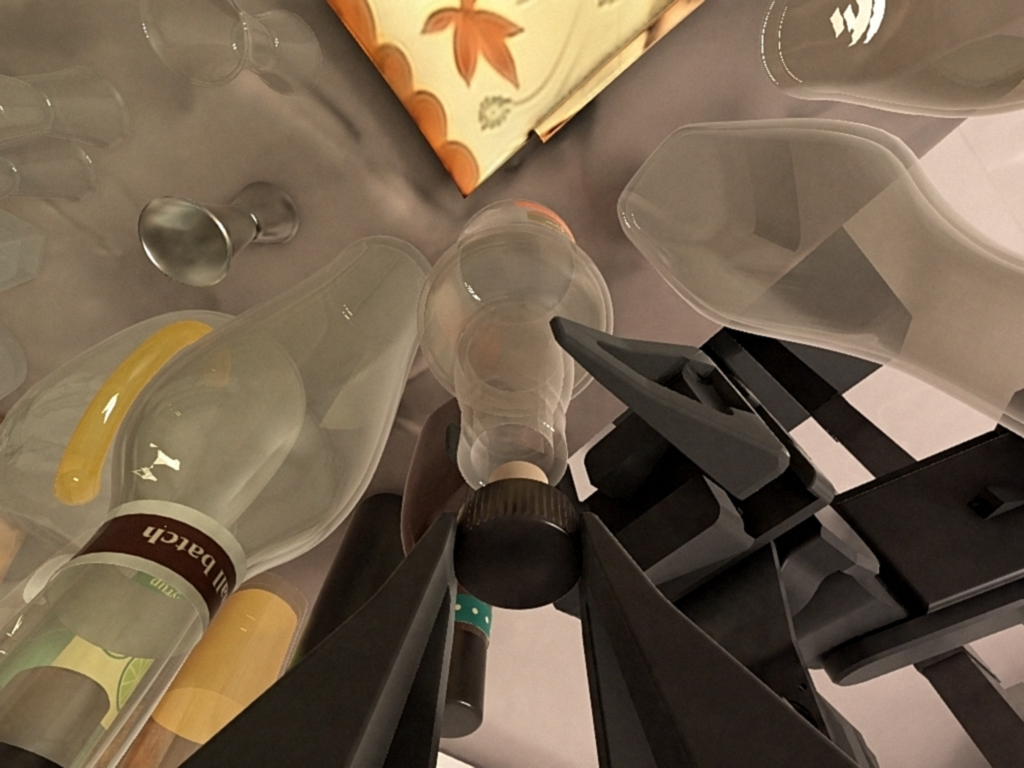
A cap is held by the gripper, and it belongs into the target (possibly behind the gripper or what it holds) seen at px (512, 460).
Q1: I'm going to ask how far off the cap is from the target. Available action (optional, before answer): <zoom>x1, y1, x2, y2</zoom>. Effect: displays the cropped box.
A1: <zoom>400, 340, 640, 580</zoom>
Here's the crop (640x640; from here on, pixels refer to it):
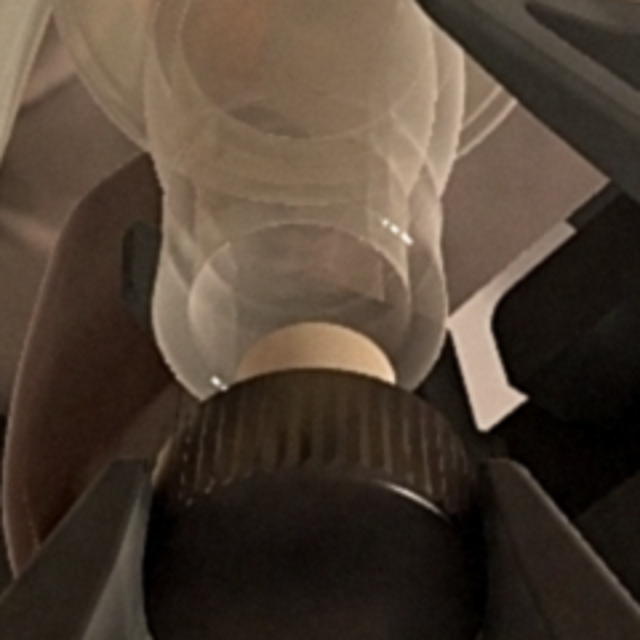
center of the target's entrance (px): (299, 322)
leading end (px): (315, 380)
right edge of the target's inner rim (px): (413, 323)
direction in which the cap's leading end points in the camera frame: [0.01, -0.46, 0.89]
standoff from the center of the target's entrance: 6.9 mm
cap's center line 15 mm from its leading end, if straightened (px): (315, 494)
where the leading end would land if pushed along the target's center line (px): (315, 336)

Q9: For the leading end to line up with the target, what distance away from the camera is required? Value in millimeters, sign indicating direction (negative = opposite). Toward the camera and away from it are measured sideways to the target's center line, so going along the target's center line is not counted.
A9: -1.8

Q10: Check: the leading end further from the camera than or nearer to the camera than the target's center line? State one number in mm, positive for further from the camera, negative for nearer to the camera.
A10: 1.8

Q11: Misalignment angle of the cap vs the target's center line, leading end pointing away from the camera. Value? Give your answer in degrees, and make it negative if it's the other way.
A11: 1
